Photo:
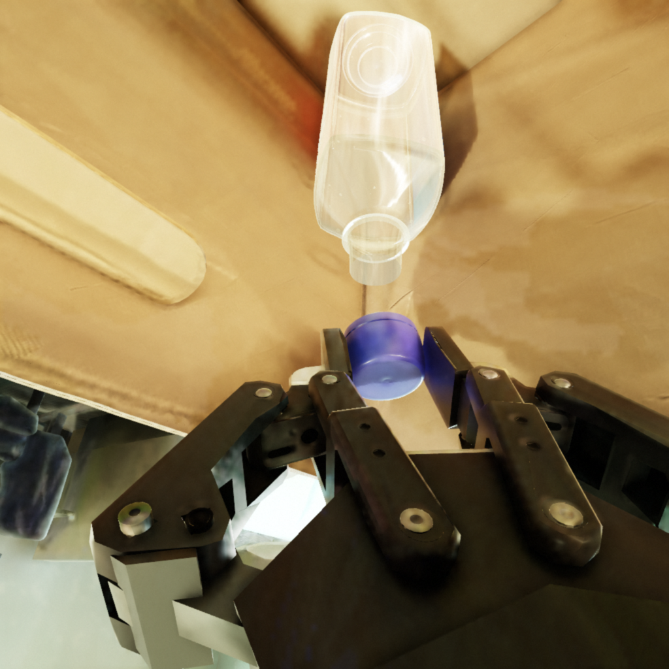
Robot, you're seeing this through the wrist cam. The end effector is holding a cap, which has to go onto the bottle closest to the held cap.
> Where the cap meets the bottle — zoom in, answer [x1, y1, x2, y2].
[230, 170, 460, 400]
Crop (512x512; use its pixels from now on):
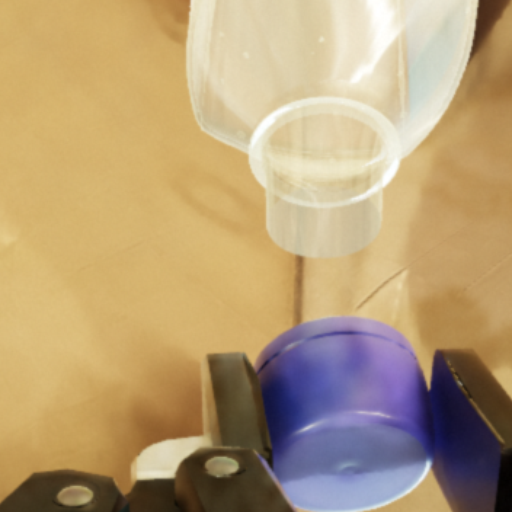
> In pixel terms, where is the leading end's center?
(333, 371)
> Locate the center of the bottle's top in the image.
(323, 224)
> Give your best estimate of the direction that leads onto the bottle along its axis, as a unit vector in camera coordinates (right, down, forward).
[0.06, -0.85, 0.52]
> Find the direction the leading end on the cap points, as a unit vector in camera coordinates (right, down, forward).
[-0.06, -0.75, 0.66]
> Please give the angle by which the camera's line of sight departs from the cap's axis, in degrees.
49.8
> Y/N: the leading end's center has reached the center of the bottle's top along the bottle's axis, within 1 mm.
no
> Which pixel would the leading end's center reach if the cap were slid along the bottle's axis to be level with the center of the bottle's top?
(333, 211)
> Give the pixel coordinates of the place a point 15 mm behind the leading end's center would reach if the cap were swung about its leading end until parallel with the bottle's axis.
(332, 445)
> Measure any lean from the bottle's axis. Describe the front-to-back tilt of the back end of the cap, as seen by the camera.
Leaning toward the camera
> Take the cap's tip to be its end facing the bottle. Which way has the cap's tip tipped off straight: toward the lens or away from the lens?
Away from the lens, by 9.2°.
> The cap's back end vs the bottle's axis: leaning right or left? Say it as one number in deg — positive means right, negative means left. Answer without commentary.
+7.2
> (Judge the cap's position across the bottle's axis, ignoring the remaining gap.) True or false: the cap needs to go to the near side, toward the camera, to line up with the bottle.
False
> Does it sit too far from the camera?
No.
